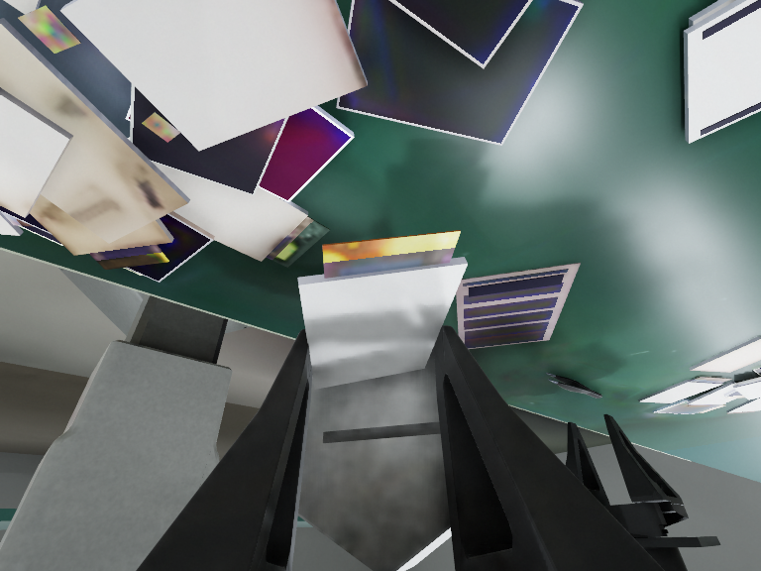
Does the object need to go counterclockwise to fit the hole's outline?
No

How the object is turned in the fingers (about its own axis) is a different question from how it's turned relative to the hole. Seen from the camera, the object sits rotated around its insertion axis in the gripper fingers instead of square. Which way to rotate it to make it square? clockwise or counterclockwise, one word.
clockwise

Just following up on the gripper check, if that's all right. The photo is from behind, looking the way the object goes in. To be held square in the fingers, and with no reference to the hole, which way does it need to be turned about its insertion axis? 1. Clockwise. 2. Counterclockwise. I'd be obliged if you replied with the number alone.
1

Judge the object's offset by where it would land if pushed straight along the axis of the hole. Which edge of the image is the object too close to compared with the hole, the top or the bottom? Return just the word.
top

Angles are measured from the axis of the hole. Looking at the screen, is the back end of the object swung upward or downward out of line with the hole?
upward

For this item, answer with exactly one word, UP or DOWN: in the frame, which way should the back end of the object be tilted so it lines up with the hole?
DOWN

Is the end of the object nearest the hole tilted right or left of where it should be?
left

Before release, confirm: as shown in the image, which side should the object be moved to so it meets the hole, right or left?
Right

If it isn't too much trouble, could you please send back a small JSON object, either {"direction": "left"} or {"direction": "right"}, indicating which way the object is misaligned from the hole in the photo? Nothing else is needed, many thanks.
{"direction": "left"}

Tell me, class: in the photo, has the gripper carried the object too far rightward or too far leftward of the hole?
It has carried it too far leftward.
